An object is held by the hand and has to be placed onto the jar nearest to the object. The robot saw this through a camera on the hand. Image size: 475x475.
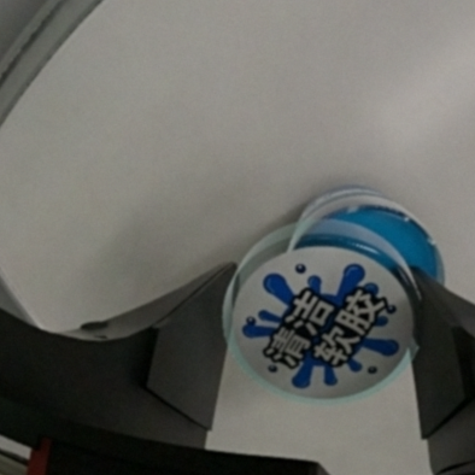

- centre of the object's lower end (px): (323, 308)
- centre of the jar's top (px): (366, 288)
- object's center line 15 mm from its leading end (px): (322, 331)
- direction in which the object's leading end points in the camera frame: [0.02, -0.30, 0.95]
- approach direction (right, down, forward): [-0.01, -0.22, 0.98]
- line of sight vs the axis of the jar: 22 degrees
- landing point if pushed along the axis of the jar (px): (323, 295)
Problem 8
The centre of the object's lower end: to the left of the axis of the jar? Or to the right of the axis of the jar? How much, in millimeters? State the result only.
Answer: left, 16.7 mm
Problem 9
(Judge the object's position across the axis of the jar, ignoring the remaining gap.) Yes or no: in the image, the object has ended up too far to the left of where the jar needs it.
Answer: Yes
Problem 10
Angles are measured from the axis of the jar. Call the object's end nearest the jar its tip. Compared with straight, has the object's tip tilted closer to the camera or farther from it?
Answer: Closer to the camera.
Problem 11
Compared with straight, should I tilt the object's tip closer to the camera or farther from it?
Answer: Farther from the camera.
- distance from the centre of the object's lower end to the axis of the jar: 16.7 mm
